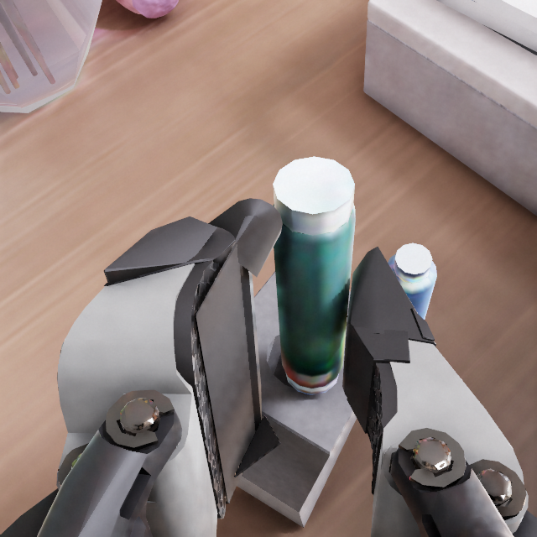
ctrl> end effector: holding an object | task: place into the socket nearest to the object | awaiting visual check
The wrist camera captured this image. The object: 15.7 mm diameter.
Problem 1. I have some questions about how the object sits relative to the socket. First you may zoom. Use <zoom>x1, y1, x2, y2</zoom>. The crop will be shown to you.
<zoom>150, 170, 450, 470</zoom>
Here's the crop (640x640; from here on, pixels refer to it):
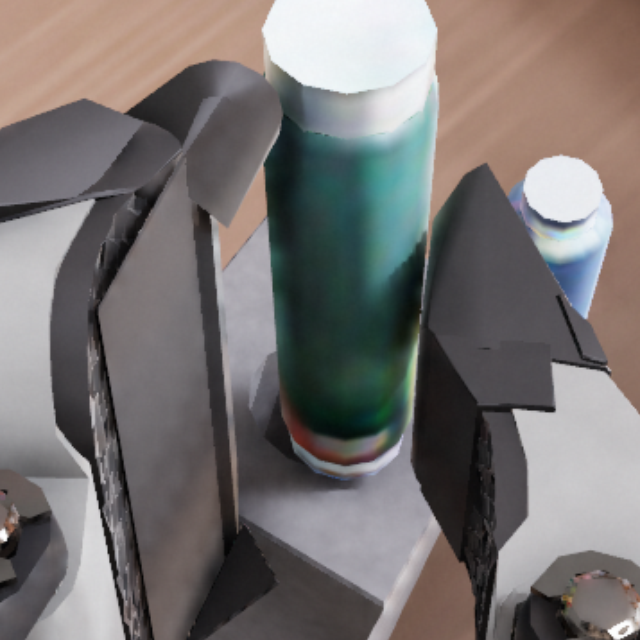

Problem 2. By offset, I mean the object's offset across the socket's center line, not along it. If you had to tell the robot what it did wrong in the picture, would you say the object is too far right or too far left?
I'd say it's too far right.

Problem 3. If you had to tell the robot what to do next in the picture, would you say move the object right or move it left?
I'd say move it left.

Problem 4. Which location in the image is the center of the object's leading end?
[346, 427]

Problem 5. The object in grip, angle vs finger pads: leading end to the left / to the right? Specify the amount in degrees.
0 deg

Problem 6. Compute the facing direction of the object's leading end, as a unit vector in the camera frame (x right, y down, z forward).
[0.05, 0.62, 0.79]

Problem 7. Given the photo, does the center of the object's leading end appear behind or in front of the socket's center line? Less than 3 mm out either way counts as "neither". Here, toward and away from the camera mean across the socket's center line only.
In front

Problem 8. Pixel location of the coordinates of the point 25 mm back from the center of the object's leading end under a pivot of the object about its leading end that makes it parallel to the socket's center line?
[396, 301]

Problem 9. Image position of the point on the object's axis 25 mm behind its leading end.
[347, 313]

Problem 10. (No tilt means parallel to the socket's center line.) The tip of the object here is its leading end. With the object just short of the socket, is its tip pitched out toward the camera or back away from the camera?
Back away from the camera

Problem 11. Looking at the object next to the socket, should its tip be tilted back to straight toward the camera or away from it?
Its tip should be tilted back toward the camera.

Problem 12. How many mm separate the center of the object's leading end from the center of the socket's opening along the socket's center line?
3.2 mm

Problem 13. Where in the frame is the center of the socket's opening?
[324, 403]

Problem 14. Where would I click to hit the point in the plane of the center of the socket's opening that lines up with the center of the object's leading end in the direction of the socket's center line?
[340, 440]

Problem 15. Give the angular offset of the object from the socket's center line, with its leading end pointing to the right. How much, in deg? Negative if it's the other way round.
+10

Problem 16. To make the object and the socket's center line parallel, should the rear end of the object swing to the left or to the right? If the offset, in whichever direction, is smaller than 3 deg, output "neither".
Right

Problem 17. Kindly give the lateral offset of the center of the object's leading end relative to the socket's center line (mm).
5.6
